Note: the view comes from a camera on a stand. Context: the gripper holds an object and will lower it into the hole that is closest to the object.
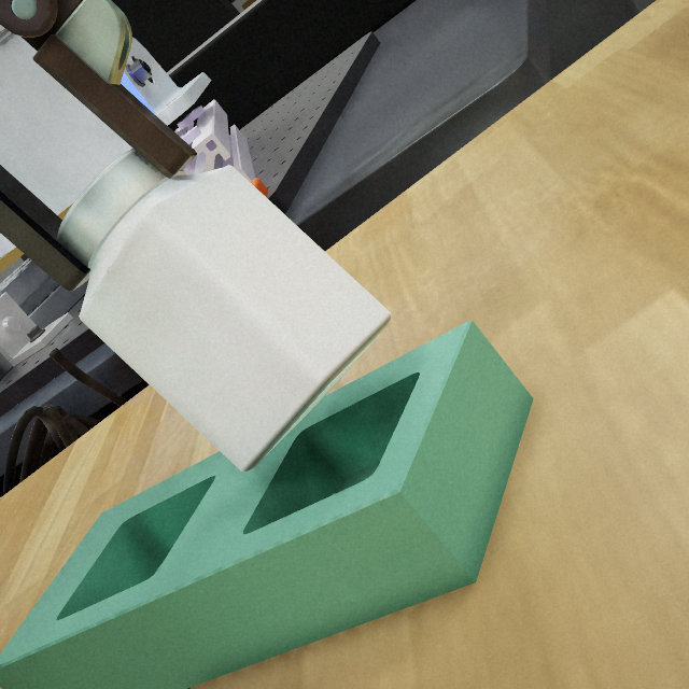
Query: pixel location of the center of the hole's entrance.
[332, 451]
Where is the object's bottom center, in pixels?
[322, 395]
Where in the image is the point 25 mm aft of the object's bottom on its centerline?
[238, 317]
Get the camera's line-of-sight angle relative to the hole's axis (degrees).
71
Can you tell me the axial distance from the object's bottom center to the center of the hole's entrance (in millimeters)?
10.4
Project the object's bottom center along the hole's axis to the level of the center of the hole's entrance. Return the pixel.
[351, 430]
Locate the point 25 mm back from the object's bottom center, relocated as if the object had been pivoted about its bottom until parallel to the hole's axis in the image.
[249, 309]
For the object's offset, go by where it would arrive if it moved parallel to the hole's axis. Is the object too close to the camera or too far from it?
Too far
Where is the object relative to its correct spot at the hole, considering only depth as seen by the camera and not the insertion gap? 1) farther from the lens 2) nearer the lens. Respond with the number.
1
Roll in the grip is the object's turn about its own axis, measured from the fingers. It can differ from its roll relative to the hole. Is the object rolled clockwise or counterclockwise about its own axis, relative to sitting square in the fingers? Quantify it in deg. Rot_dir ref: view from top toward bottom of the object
28 degrees clockwise
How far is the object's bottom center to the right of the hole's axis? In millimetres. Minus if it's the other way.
6.2
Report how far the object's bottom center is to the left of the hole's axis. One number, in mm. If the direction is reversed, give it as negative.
-6.2
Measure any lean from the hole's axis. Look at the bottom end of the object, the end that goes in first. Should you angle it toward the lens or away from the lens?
away
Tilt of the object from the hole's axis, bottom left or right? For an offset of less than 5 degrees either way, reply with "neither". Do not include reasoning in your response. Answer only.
right
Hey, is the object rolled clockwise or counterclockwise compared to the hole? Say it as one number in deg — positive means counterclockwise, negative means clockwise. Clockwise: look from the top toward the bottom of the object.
1
